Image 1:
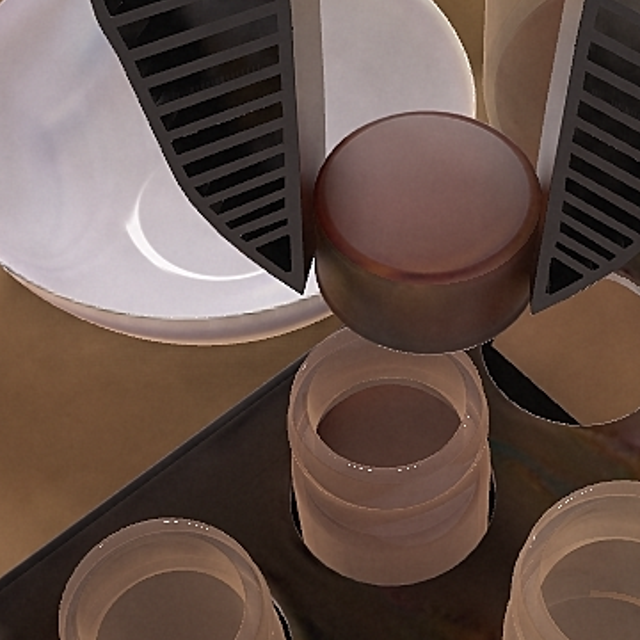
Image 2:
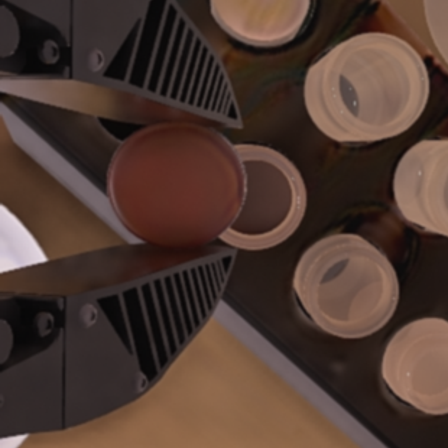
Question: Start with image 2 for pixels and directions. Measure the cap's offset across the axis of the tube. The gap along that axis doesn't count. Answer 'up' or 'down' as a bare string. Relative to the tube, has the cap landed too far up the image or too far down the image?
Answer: up
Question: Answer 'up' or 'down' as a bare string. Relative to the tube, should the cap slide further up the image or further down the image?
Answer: down
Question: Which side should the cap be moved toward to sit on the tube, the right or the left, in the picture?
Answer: right
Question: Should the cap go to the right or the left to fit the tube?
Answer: It should go to the right.
